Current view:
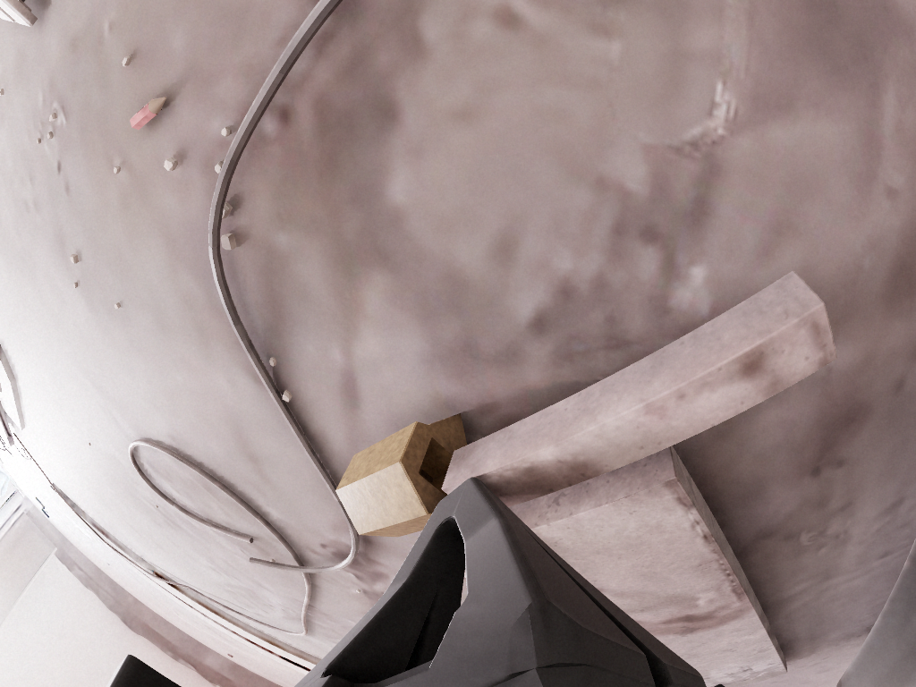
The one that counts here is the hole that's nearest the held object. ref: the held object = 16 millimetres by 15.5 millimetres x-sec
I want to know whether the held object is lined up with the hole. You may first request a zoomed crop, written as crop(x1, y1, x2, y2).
crop(370, 400, 620, 650)
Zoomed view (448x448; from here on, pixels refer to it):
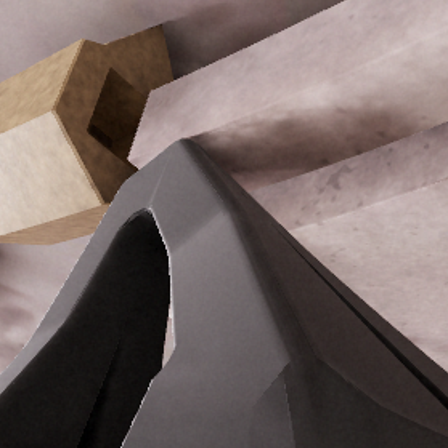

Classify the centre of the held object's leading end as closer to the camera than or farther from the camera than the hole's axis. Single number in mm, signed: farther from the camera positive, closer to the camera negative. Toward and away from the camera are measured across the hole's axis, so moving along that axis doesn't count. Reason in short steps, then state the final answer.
Leading end at (169, 150), hole at (129, 124)
Gap along the axis ≈ 9.8 mm
Pushed straight in, it lands at (129, 165)
Its miss has a component of 15.9 px closer to the camera
Scale that way ≈ 3.6 px/mm
Offset = 15.9 / 3.6 = 4.4 mm
So: -4.4

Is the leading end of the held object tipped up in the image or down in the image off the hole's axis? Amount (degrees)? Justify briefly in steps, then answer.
Leading end at (169, 150)
30 mm back along its center line: (314, 94)
If it were straight, that would be at (316, 91)
The difference has a component of 2.2 px down in the image
At about 6.57 px/mm, that's 2.2 / 6.57 = 0.3 mm
Its back end leans asin(0.3 / 30) = 1° that way, so its leading end points up in the image
So: 1° up

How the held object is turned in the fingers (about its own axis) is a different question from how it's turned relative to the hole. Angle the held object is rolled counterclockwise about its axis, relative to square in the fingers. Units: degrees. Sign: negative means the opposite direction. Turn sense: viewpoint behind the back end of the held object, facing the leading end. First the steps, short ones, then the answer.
Across its leading end, its midline runs from (138, 124) to (199, 175)
Square in the fingers, that would run from (138, 123) to (199, 176)
So it's rolled about 1° counterclockwise
So: +1

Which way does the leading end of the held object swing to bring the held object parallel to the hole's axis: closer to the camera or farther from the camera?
closer

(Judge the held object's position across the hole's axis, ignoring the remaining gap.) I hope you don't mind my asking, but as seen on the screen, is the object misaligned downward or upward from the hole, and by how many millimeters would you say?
Downward, 7.0 mm

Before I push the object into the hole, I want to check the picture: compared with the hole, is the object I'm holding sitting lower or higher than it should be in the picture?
lower
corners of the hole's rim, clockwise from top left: (110, 66), (168, 118), (150, 183), (86, 131)
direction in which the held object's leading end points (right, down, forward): [-0.71, 0.47, 0.53]
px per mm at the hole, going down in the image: 5.4
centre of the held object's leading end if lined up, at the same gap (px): (168, 108)
